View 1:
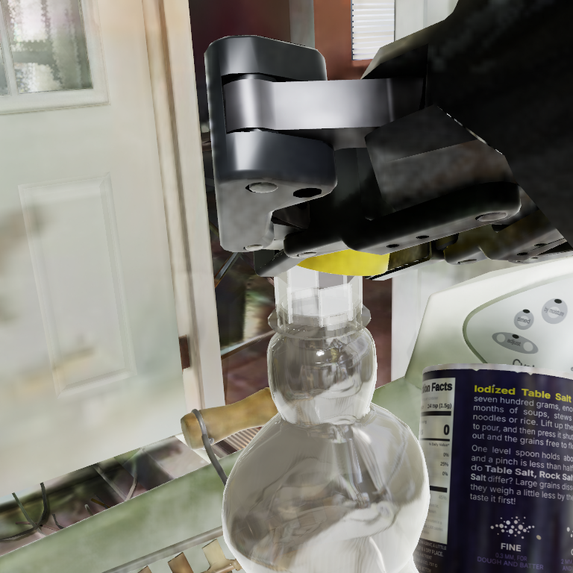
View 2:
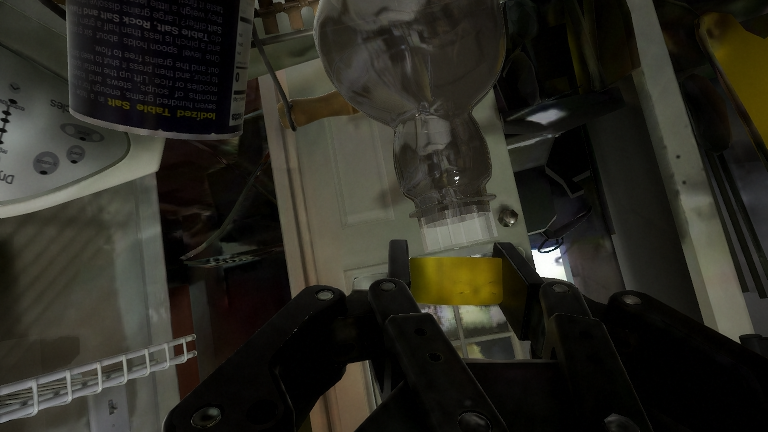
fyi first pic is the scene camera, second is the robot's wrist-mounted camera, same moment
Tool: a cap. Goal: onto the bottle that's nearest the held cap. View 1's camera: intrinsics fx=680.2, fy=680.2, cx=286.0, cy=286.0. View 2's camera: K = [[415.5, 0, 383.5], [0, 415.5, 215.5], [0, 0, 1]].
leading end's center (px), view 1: (334, 262)
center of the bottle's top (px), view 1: (317, 274)
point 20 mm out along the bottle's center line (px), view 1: (315, 215)
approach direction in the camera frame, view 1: [0.05, 0.93, 0.35]
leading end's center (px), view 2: (454, 258)
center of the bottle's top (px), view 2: (460, 245)
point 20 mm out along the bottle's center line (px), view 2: (471, 296)
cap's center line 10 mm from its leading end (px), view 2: (455, 285)
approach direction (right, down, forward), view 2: [-0.19, -0.97, 0.15]
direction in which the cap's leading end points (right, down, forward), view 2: [0.01, -0.99, 0.13]
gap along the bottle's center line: 4.8 mm
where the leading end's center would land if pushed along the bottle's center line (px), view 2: (452, 246)
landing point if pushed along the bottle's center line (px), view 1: (334, 276)
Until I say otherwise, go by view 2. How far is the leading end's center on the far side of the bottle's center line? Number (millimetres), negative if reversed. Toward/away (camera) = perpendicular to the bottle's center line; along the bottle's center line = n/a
-5.0
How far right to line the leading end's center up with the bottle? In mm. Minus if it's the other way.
3.2
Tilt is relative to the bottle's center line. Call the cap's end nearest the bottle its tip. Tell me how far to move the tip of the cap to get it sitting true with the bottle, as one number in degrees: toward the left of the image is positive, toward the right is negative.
11°
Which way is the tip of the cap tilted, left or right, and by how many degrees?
Right, 11 degrees
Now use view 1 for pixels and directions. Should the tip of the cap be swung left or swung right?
It should be swung right.
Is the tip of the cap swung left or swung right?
It's swung left.
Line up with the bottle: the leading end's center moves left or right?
left
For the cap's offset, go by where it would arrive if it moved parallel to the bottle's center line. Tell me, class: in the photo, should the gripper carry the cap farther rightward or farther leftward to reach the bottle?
It should carry it farther leftward.
